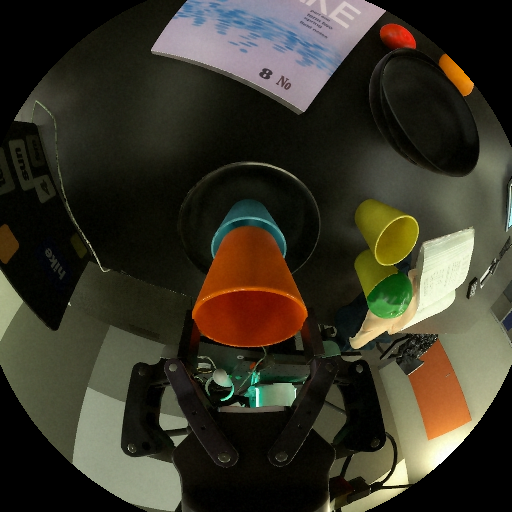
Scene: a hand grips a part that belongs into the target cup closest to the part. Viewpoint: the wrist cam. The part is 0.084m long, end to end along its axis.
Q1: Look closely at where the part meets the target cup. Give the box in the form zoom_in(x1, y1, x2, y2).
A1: zoom_in(120, 170, 340, 390)
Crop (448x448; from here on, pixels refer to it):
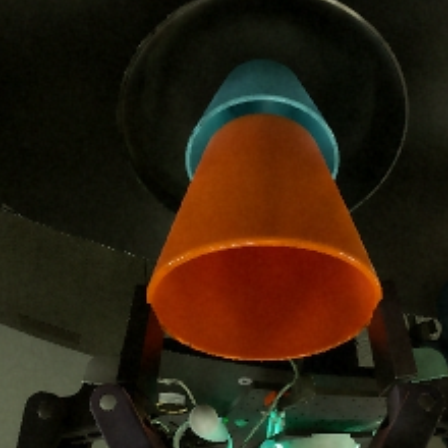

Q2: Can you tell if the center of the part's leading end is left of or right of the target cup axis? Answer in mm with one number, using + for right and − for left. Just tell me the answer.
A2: -0.1

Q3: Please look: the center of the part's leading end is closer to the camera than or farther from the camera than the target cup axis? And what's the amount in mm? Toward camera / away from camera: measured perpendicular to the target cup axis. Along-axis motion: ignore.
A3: Closer, 7.6 mm

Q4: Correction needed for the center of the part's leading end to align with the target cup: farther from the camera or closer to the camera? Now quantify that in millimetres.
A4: Farther, 7.6 mm

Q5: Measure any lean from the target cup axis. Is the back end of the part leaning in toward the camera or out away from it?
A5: away
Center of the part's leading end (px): (262, 160)
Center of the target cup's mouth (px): (262, 166)
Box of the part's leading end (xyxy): [205, 111, 318, 201]
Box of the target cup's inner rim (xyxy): [190, 100, 334, 219]
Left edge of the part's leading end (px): (205, 161)
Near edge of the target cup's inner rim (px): (261, 99)
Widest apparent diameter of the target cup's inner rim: 145 px
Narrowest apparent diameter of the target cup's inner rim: 118 px
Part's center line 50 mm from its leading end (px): (263, 240)
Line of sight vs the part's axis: 37.6°
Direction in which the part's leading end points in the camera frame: [-0.04, -0.64, 0.77]
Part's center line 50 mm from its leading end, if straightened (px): (263, 235)
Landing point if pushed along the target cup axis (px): (262, 153)
